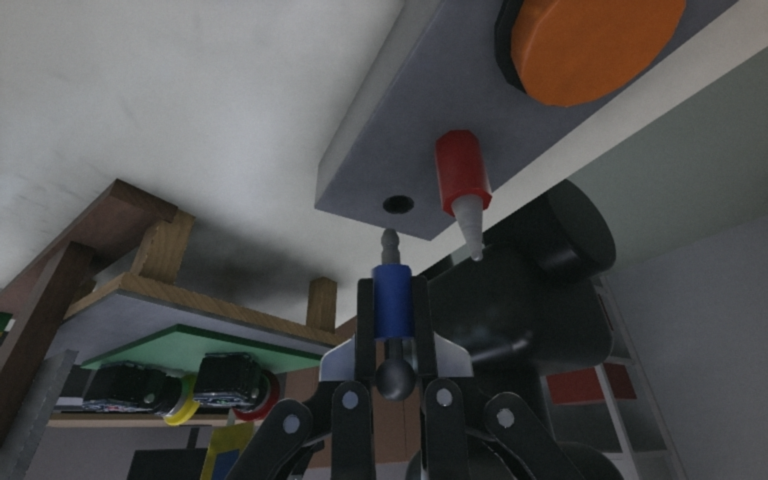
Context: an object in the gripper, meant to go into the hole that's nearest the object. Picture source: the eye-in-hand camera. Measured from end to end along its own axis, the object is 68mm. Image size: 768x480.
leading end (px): (389, 230)
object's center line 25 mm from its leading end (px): (391, 286)
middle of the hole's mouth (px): (398, 205)
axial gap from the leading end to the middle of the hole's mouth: 18 mm
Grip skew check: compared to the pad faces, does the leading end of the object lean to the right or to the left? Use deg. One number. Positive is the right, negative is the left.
0
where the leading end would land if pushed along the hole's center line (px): (388, 197)
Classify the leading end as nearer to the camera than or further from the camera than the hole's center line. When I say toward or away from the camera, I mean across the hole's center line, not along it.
nearer
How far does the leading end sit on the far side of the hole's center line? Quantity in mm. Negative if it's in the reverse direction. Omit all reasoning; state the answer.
-6
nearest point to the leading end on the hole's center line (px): (400, 237)
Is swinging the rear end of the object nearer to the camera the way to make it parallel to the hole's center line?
yes
